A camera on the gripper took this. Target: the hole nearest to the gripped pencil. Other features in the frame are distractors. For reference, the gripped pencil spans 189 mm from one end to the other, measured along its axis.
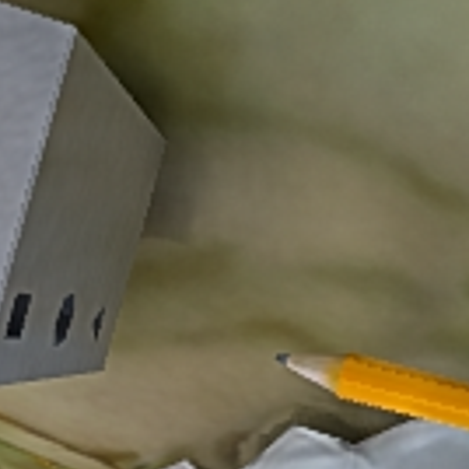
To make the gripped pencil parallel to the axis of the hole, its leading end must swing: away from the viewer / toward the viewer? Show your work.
If it were straight, the gripped pencil would be seen about 88° from end-on
It's seen about 80° from end-on
Its tail end leans 88 - 80 = 8° toward the viewer, so its leading end points away from the viewer
So: toward
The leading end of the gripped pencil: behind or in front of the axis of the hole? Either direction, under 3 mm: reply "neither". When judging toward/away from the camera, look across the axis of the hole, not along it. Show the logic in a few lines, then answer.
Leading end at [276, 357], hole at [64, 319]
Gap along the axis ≈ 32.8 mm
Pushed straight in, it lands at [68, 301]
Its miss has a component of 0.7 px toward the viewer
Scale that way ≈ 1.73 px/mm
Offset = 0.7 / 1.73 = 0.4 mm
So: neither
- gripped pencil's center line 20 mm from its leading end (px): [393, 387]
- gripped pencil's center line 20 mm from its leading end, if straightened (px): [393, 388]
